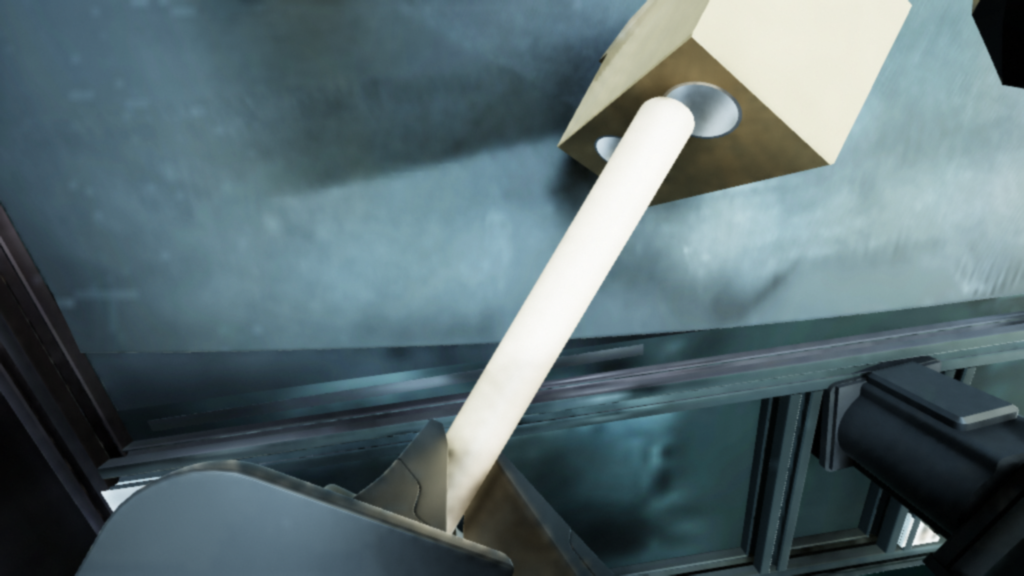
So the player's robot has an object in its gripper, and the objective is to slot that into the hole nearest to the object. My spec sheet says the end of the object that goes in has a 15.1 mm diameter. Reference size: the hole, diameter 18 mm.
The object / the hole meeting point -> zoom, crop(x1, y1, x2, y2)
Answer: crop(550, 10, 840, 300)
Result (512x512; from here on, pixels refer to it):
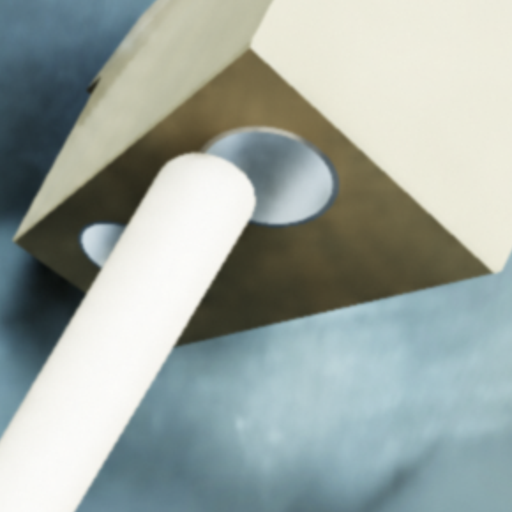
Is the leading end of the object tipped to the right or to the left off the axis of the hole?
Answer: right
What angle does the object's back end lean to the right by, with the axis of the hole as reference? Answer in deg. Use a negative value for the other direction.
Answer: -2
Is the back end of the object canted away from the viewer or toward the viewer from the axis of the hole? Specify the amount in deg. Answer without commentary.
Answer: 4° away
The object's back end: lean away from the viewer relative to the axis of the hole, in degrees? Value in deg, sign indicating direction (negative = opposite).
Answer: +4
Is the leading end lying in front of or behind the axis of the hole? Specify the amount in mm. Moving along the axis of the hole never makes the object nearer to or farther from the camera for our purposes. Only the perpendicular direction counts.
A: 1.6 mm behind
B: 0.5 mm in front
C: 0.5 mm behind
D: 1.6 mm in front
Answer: A
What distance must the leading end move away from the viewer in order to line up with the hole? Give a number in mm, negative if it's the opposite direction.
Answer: -1.6
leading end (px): (211, 181)
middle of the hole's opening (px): (262, 181)
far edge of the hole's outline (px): (241, 217)
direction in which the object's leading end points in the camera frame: [0.50, -0.87, -0.02]
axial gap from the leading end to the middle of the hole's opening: 1.5 mm
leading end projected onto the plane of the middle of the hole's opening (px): (216, 172)
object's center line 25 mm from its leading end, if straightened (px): (134, 328)
